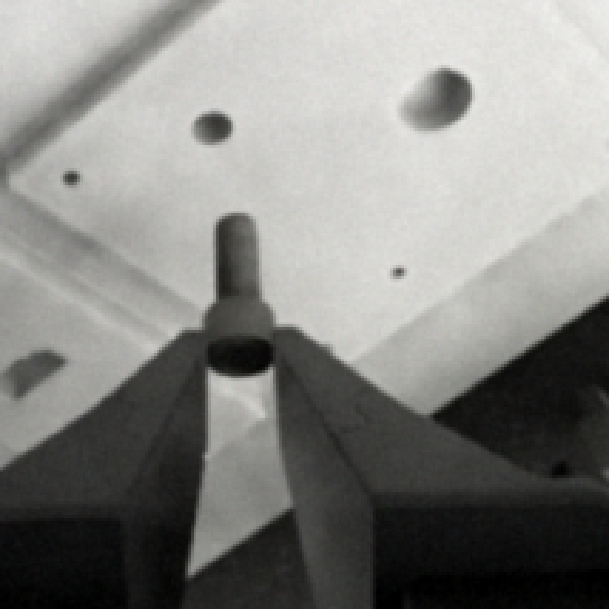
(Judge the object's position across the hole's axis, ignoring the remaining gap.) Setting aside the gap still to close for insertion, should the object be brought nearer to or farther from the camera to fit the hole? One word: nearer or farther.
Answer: nearer

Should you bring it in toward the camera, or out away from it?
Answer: In toward the camera

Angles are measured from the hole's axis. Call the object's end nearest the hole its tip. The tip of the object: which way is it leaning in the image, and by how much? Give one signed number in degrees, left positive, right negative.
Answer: -9°

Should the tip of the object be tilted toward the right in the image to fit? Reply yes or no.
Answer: no

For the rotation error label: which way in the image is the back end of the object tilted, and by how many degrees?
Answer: Left, 9°
